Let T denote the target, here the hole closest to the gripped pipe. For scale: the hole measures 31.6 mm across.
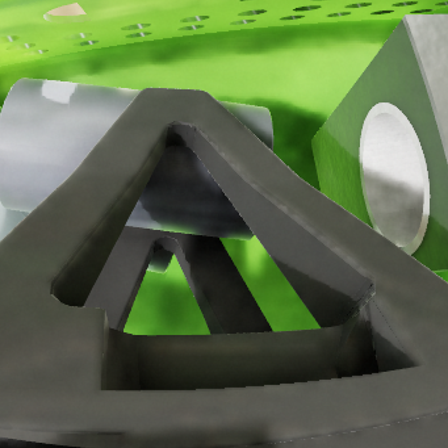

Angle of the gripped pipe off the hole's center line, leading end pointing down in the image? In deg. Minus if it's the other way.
15

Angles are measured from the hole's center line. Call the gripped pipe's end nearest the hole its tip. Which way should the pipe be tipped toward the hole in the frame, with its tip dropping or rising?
rising

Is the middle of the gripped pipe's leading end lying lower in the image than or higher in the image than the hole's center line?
Higher

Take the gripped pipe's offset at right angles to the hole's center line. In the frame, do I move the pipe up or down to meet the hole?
down
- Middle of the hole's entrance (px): (390, 180)

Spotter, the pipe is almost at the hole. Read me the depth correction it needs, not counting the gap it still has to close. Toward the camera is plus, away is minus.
+4 mm

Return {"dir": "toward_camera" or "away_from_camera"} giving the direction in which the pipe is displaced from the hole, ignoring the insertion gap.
{"dir": "away_from_camera"}
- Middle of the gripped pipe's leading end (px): (256, 174)
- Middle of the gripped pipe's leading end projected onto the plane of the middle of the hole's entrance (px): (378, 156)
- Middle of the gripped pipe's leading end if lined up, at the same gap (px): (264, 200)
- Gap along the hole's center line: 31 mm
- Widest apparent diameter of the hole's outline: 135 px
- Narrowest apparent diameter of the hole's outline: 58 px

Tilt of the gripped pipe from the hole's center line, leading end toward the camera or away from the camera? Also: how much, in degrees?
Away, 2 deg
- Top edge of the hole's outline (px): (379, 113)
